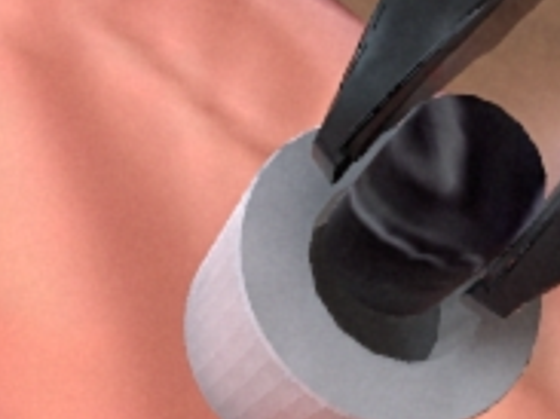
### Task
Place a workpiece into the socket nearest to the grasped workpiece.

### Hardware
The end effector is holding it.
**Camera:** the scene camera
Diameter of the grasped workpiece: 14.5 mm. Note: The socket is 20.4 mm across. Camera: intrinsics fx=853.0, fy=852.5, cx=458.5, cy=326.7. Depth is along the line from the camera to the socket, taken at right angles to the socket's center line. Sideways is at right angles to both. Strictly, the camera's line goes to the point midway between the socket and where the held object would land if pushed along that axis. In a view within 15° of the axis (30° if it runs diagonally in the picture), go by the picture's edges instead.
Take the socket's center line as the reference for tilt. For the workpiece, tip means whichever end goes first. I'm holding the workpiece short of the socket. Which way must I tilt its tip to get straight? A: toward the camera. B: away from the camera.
B
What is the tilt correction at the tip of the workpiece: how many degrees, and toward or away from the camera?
3° away from the camera
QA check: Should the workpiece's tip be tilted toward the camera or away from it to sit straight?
The tip should be tilted 3° away from the camera.
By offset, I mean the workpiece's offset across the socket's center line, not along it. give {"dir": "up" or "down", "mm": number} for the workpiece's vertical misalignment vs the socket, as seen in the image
{"dir": "up", "mm": 2.2}
